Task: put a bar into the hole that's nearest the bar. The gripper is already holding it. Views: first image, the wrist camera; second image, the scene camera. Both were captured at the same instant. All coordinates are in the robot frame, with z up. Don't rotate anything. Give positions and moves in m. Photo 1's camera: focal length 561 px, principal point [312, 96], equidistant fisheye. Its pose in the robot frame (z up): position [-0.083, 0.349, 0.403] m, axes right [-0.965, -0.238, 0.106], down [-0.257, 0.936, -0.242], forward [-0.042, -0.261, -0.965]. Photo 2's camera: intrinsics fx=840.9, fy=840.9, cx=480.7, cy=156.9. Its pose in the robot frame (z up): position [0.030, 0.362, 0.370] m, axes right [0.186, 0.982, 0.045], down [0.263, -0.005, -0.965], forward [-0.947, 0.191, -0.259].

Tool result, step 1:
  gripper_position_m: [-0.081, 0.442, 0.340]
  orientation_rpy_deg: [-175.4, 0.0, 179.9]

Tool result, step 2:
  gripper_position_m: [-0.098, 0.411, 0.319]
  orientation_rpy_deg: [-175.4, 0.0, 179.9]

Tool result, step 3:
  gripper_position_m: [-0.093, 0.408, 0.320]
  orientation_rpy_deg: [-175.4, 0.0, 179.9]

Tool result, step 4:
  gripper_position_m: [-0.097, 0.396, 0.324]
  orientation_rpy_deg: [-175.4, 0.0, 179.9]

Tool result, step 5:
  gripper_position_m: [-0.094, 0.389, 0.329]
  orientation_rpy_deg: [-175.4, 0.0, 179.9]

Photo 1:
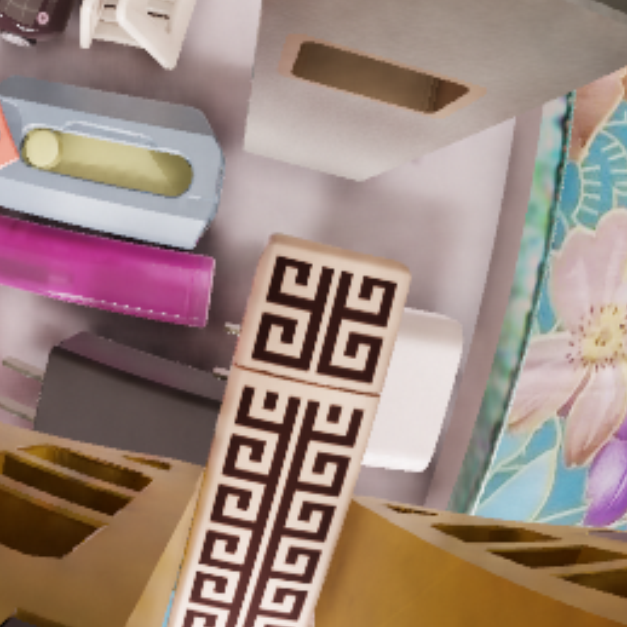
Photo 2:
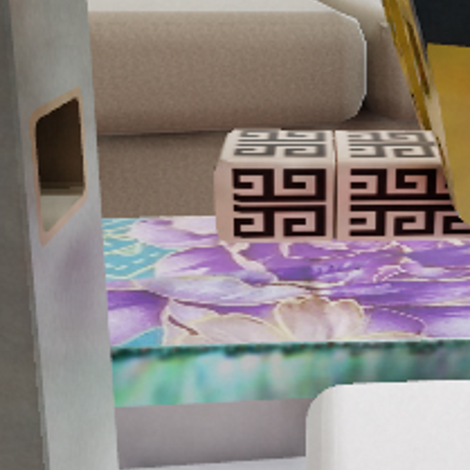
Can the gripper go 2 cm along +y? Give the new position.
[-0.094, 0.409, 0.329]

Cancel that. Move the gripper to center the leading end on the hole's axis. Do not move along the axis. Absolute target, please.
[-0.093, 0.389, 0.333]

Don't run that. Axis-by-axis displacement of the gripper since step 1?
[-0.013, -0.053, -0.011]

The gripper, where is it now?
[-0.094, 0.389, 0.329]
